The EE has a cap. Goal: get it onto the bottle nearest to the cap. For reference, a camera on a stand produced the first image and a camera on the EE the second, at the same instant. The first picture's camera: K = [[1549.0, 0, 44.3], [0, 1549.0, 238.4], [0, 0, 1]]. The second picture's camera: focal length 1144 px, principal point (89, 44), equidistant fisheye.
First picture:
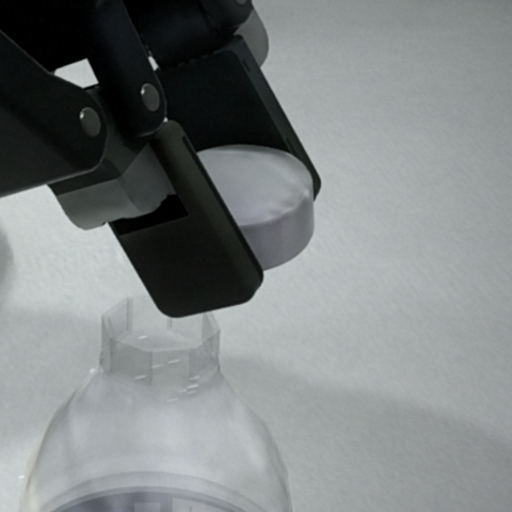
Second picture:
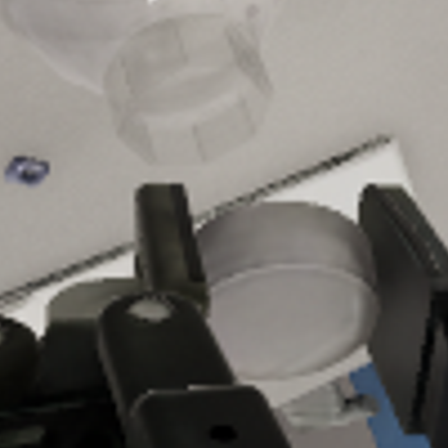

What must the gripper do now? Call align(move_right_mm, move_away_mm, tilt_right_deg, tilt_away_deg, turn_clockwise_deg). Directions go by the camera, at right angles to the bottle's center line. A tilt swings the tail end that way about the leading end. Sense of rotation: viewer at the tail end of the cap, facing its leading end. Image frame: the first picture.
align(-15.0, -3.0, 6, 8, 0)
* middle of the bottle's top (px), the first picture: (160, 321)
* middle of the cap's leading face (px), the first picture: (239, 233)
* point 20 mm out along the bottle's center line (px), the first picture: (162, 234)
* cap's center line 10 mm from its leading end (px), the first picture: (235, 190)
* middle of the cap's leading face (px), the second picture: (271, 262)
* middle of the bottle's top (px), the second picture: (196, 115)
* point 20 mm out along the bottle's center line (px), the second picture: (228, 221)
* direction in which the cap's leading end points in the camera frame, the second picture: [0.00, -0.65, 0.76]
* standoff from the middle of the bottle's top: 19 mm
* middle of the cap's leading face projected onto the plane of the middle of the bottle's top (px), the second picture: (239, 164)
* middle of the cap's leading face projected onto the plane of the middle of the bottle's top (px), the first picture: (234, 317)
